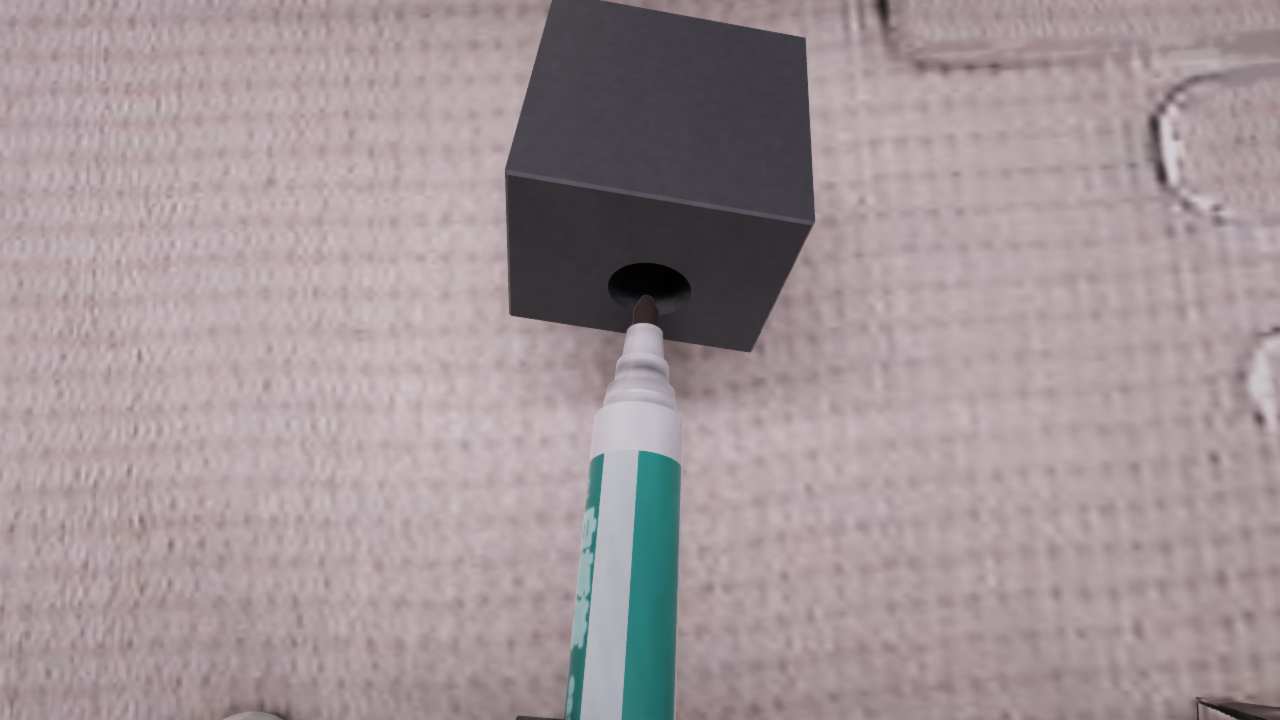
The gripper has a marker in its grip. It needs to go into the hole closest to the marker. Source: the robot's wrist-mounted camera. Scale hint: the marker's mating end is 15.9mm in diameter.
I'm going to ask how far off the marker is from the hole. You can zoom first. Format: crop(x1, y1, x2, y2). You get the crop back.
crop(390, 120, 820, 550)
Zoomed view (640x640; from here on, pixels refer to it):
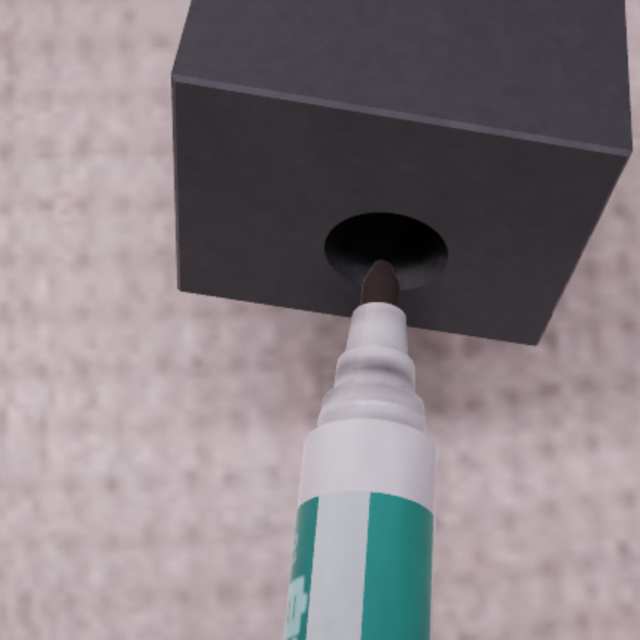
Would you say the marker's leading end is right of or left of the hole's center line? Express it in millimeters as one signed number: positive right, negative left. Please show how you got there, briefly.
Leading end at (382, 263), hole at (386, 253)
Gap along the axis ≈ 2.2 mm
Pushed straight in, it lands at (384, 250)
Its miss has a component of 2.5 px left
Scale that way ≈ 7.57 px/mm
Offset = 2.5 / 7.57 = 0.3 mm
Answer: -0.3
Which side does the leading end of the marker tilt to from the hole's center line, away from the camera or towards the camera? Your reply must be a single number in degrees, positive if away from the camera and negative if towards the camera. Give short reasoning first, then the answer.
If it were straight, the marker would be seen about 52° from end-on
It's seen about 55° from end-on
Its rear end leans 55 - 52 = 3° away from the camera, so its leading end points towards the camera
Answer: -3
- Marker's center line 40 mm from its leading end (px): (363, 554)
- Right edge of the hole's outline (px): (448, 260)
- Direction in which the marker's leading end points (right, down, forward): [0.06, -0.86, 0.51]
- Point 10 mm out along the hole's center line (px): (379, 315)
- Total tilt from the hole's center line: 3°
